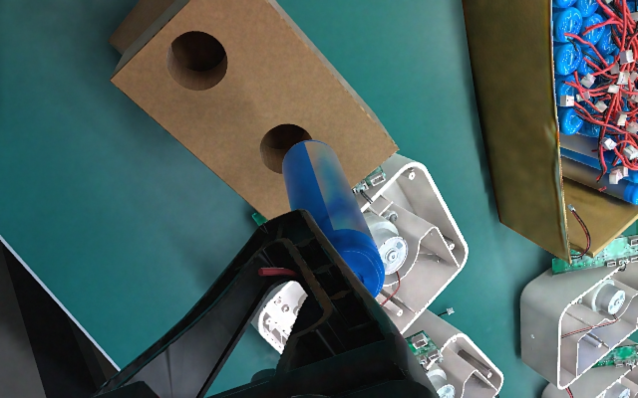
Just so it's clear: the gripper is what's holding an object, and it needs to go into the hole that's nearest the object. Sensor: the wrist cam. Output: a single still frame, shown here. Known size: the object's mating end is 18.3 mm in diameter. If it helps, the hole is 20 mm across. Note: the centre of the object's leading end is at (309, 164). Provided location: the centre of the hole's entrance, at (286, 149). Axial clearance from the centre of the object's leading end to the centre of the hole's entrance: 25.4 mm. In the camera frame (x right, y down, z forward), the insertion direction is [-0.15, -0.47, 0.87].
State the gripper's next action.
Shift the object 6.0 mm to the left and 3.8 mm further from the camera. Then guide it straight in.

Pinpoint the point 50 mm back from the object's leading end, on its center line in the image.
(336, 246)

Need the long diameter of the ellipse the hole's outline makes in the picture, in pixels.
55 px

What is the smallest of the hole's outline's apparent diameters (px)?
50 px

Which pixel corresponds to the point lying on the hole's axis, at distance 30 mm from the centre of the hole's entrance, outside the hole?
(296, 186)

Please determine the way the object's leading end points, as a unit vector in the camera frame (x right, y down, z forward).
[-0.15, -0.46, 0.88]

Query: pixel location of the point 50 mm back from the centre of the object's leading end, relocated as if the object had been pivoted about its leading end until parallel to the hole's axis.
(337, 247)

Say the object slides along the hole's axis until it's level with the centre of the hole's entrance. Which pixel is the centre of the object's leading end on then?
(300, 135)
